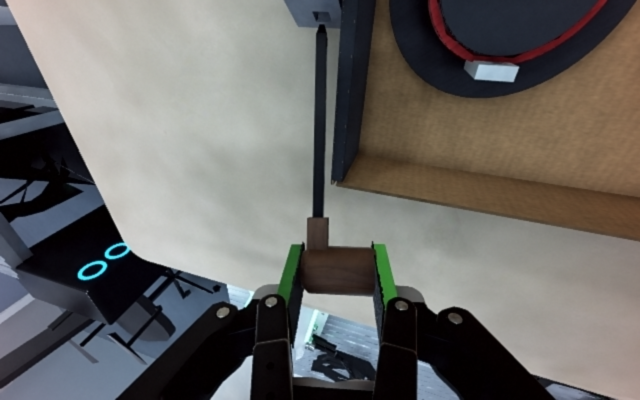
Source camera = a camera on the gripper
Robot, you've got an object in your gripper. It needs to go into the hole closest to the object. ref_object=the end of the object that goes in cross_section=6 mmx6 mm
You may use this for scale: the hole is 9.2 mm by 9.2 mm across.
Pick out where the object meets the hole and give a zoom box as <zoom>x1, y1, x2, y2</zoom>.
<zoom>270, 0, 370, 100</zoom>
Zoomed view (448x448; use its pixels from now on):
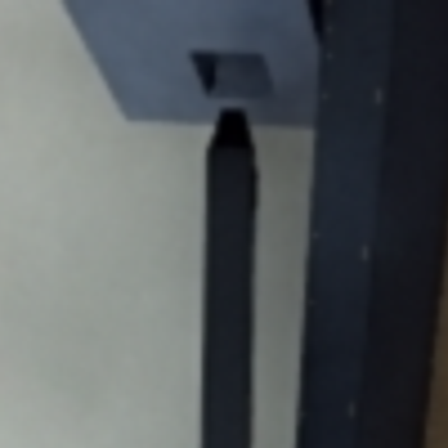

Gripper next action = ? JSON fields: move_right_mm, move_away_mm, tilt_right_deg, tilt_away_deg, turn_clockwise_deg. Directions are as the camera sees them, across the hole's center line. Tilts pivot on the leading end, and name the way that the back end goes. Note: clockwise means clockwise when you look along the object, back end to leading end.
{"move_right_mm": -0.7, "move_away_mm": -2.5, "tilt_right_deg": -8, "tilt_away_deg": 6, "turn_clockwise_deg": -8}

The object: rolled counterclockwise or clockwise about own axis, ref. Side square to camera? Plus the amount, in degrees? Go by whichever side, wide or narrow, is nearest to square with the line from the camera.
Unclear from this view: probably between 26 degrees clockwise and 10 degrees counterclockwise. I'd look again from closer, or from another side.

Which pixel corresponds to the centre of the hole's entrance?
x=234, y=76

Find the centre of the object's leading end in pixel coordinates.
x=233, y=114

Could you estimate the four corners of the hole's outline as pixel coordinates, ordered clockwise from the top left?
x=187, y=50, x=262, y=52, x=278, y=100, x=207, y=98

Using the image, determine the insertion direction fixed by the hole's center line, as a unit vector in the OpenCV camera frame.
[0.17, -0.98, -0.07]

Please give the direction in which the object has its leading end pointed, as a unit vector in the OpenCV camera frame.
[0.02, -1.00, 0.01]

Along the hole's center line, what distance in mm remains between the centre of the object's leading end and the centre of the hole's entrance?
3.0 mm

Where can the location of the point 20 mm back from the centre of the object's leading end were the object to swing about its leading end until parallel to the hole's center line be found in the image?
x=205, y=279

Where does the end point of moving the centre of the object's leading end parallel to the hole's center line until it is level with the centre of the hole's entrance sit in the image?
x=237, y=89
